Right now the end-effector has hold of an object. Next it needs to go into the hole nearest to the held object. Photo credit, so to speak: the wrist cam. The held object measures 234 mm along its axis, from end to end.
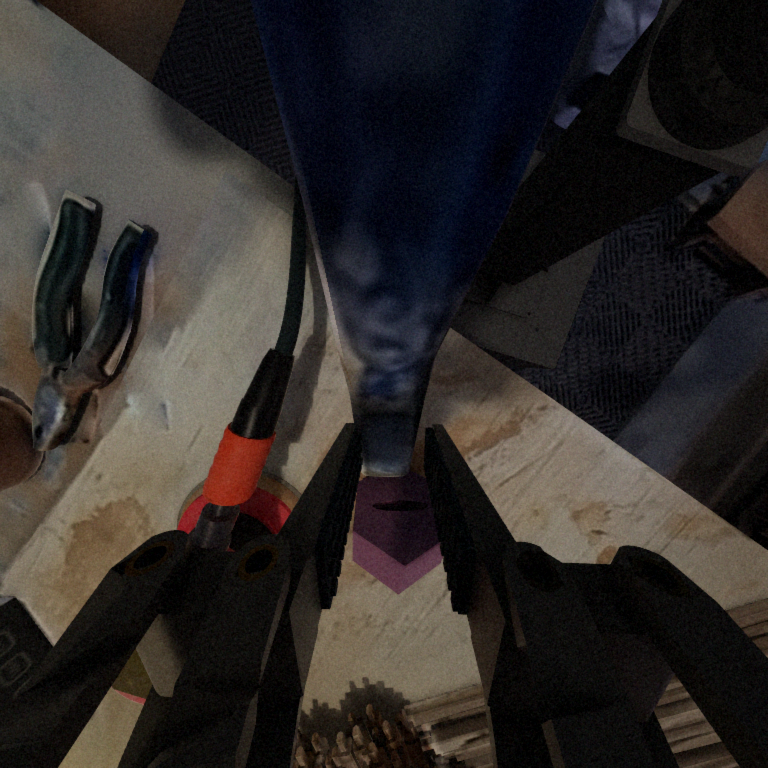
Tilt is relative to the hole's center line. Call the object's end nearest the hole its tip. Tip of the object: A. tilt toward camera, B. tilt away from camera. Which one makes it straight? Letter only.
A

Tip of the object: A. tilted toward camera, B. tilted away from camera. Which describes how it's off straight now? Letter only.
B

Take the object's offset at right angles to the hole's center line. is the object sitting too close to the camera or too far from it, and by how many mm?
too far from the camera, 11 mm

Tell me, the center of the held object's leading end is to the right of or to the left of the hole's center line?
Left

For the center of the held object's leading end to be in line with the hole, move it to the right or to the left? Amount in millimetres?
Right, 12 mm

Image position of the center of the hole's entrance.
(400, 505)

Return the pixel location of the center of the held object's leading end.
(384, 475)

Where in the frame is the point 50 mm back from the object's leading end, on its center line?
(389, 436)

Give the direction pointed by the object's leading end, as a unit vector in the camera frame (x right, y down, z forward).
[-0.04, 0.64, 0.77]

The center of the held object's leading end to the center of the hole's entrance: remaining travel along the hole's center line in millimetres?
9 mm

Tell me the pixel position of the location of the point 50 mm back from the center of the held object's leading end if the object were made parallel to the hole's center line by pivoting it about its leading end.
(391, 408)

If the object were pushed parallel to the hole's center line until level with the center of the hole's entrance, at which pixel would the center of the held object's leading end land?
(383, 485)
